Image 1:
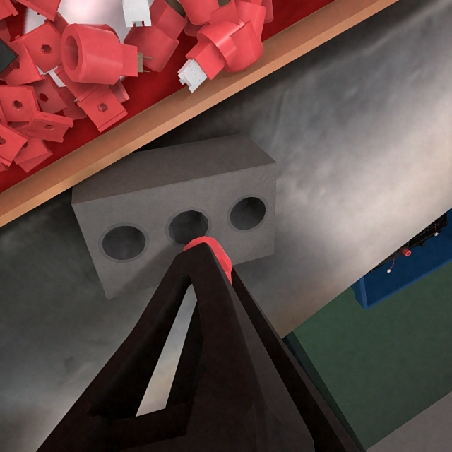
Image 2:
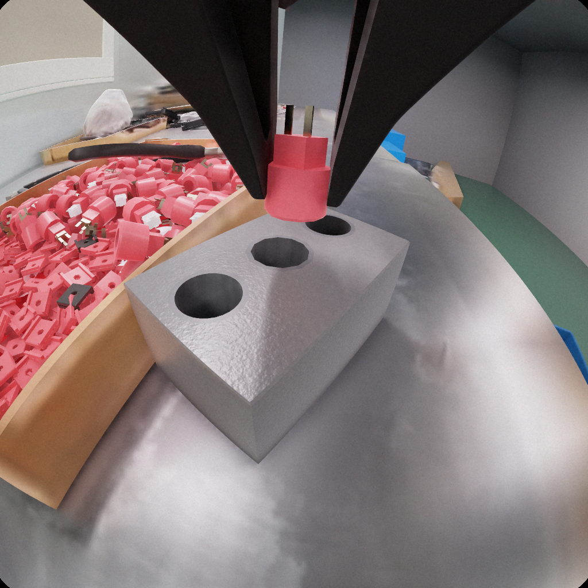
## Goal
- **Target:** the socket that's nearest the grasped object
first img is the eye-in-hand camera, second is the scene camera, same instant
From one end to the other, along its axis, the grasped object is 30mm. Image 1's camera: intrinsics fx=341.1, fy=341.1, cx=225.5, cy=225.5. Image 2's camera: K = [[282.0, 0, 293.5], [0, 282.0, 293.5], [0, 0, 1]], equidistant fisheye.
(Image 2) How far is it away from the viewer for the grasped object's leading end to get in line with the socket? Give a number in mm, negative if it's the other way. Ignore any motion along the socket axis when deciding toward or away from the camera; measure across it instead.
1.5
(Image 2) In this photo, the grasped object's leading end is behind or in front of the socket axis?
In front
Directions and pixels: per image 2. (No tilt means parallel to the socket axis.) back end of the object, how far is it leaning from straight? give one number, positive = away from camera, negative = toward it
+5°
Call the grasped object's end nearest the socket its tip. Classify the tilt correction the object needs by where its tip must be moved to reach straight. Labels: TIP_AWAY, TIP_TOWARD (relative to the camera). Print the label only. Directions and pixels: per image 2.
TIP_AWAY
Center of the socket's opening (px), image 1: (188, 228)
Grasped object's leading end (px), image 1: (200, 253)
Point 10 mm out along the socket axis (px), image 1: (194, 240)
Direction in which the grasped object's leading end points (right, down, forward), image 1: [-0.38, -0.48, 0.79]
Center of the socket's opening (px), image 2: (280, 251)
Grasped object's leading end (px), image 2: (295, 212)
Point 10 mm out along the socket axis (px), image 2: (281, 222)
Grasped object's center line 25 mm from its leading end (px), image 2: (303, 122)
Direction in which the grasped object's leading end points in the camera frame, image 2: [-0.07, 0.82, 0.57]
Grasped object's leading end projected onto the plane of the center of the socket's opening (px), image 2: (292, 254)
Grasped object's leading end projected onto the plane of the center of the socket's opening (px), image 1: (192, 234)
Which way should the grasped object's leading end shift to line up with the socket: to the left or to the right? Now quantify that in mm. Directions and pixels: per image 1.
Left, 0.3 mm
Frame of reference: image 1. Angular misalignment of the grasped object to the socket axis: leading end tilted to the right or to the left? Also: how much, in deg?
Left, 4°
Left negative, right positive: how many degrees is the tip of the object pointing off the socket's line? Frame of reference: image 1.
-4°
